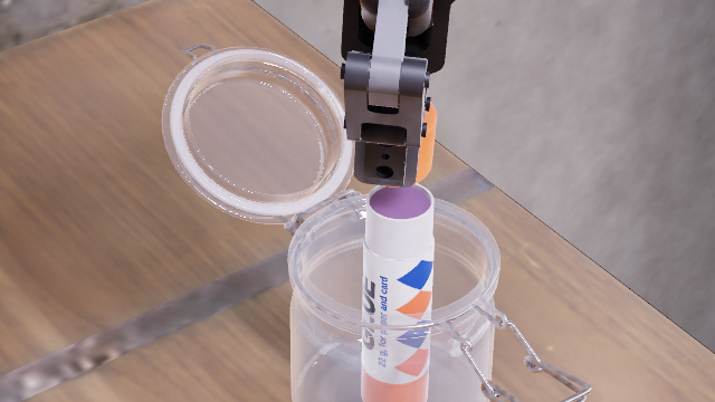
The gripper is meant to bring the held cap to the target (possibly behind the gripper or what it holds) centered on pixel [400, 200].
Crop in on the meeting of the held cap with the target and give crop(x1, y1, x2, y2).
crop(320, 100, 470, 250)
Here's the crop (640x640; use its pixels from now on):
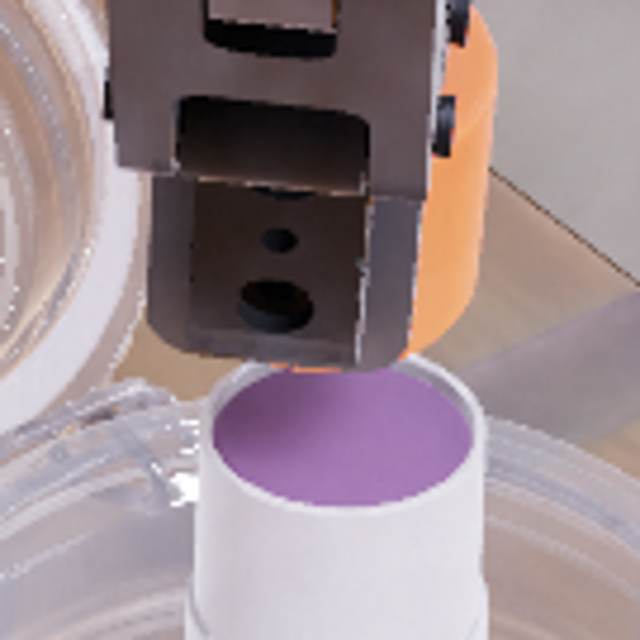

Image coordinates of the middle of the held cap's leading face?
(318, 254)

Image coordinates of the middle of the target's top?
(341, 426)

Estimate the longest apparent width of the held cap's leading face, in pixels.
319 px

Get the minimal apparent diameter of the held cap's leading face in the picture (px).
234 px

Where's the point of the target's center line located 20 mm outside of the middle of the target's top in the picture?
(347, 237)

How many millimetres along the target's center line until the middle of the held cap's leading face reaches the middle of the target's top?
19.7 mm

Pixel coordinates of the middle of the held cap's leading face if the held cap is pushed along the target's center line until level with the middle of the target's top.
(314, 441)

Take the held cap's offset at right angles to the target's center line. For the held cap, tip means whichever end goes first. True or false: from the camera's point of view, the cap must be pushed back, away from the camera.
True

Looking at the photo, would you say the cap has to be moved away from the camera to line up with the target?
Yes

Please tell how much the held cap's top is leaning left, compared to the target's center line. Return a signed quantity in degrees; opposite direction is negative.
-2.8

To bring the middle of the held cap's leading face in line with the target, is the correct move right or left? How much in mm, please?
Right, 2.4 mm

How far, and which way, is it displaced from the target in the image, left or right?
2.4 mm left

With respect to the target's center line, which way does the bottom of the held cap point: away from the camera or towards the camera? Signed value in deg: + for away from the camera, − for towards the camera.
11.8

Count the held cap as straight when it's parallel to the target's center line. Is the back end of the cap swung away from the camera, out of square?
No
